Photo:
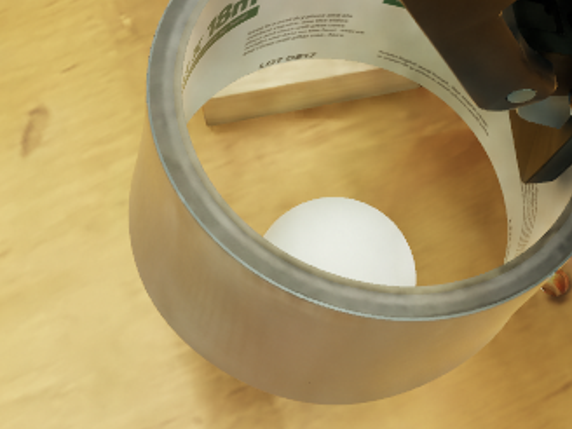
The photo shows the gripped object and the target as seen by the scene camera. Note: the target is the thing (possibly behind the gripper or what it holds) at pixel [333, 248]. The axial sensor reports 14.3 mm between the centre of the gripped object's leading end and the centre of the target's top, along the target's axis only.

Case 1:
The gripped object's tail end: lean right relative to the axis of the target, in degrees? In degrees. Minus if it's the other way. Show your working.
Leading end at x=335, y=204
30 mm back along its center line: x=365, y=137
If it were straight, that would be at x=335, y=142
The difference has a component of 30.8 px right
At about 5.02 px/mm, that's 30.8 / 5.02 = 6.1 mm
Its tail end leans asin(6.1 / 30) = 12° that way, so its leading end points left
Answer: 12
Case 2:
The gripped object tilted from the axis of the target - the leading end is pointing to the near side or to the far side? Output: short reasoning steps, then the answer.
Leading end at x=335, y=204
30 mm back along its center line: x=365, y=137
If it were straight, that would be at x=335, y=142
The difference has a component of 6.0 px to the far side
At about 4.45 px/mm, that's 6.0 / 4.45 = 1.3 mm
Its tail end leans asin(1.3 / 30) = 2° that way, so its leading end points to the near side
Answer: Near side
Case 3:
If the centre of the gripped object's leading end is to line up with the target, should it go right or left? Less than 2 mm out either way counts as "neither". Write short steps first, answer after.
Leading end at x=335, y=204, target at x=333, y=248
Gap along the axis ≈ 14.3 mm
Pushed straight on, it lands at x=336, y=230
Its miss has a component of 3.1 px right
Scale that way ≈ 4.37 px/mm
Offset = 3.1 / 4.37 = 0.7 mm
Answer: neither
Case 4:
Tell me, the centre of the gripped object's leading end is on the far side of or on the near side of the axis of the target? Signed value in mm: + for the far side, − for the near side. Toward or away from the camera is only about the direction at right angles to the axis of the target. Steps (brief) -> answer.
Leading end at x=335, y=204, target at x=333, y=248
Gap along the axis ≈ 14.3 mm
Pushed straight on, it lands at x=336, y=230
Its miss has a component of 18.4 px to the far side
Scale that way ≈ 4.03 px/mm
Offset = 18.4 / 4.03 = 4.6 mm
Answer: 4.6
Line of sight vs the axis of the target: 22°
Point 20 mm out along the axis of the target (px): x=332, y=213
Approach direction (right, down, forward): [-0.04, 0.46, 0.89]
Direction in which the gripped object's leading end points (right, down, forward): [-0.24, 0.49, 0.84]
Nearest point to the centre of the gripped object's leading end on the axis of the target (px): x=332, y=223
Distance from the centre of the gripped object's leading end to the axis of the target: 4.6 mm
